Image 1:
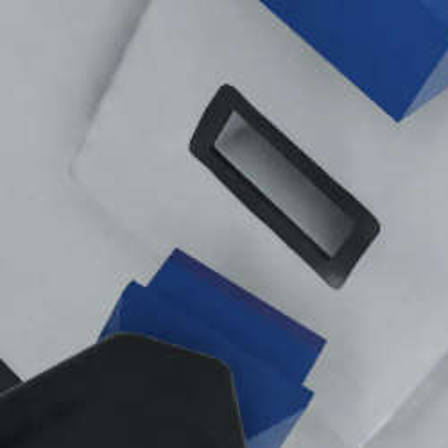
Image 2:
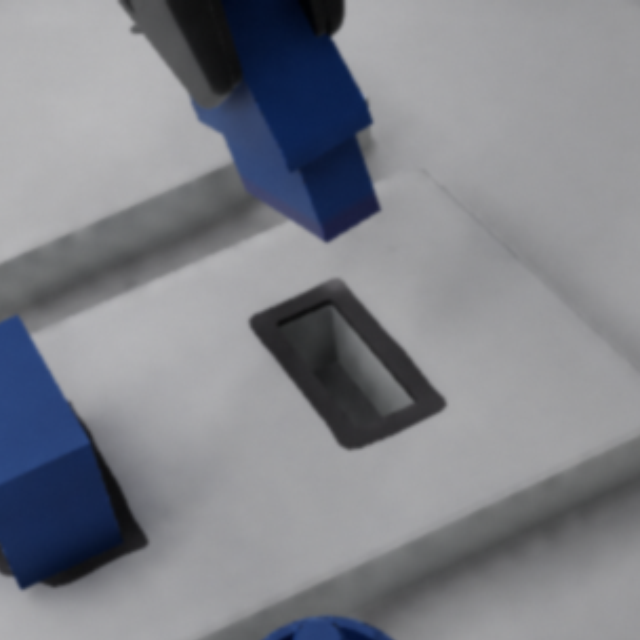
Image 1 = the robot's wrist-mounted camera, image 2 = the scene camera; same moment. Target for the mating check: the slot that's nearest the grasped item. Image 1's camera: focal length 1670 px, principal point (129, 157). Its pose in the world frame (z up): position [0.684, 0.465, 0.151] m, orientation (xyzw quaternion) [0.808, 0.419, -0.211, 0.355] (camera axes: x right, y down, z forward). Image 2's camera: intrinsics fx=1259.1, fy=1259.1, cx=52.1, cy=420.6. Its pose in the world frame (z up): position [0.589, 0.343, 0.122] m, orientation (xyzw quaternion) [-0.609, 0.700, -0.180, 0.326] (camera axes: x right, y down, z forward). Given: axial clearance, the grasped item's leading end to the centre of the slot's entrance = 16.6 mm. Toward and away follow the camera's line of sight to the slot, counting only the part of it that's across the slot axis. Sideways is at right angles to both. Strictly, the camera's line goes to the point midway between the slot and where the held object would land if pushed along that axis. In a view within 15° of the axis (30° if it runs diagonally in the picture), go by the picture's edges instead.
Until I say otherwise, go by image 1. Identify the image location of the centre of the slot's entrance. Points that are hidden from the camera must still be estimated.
(280, 185)
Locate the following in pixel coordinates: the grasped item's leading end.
(238, 313)
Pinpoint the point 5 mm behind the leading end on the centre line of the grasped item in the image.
(221, 339)
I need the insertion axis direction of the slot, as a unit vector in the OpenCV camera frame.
[0.64, -0.40, 0.66]
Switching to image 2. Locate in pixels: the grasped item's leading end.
(309, 200)
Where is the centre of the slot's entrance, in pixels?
(343, 360)
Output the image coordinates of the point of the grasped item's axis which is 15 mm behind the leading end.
(263, 77)
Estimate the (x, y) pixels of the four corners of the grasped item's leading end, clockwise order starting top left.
(245, 190), (294, 161), (381, 210), (327, 243)
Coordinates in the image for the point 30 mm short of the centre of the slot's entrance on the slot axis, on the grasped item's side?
(321, 145)
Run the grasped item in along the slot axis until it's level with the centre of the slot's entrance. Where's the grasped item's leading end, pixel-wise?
(322, 310)
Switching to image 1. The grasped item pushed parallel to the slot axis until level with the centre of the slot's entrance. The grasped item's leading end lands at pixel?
(326, 246)
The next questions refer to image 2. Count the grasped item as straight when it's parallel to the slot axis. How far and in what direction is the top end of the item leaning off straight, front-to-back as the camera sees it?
10° away from the camera
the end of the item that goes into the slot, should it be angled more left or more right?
left
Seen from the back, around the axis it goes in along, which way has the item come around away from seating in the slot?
Counterclockwise
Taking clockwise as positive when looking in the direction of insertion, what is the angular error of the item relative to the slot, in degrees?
-4°
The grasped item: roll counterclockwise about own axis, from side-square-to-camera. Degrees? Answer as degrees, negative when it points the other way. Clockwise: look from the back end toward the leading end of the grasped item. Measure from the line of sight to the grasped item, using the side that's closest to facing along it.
20
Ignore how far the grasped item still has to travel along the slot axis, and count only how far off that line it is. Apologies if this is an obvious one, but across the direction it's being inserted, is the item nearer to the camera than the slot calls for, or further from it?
further
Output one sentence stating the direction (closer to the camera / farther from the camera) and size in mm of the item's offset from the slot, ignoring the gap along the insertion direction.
The item is 8.4 mm farther from the camera.
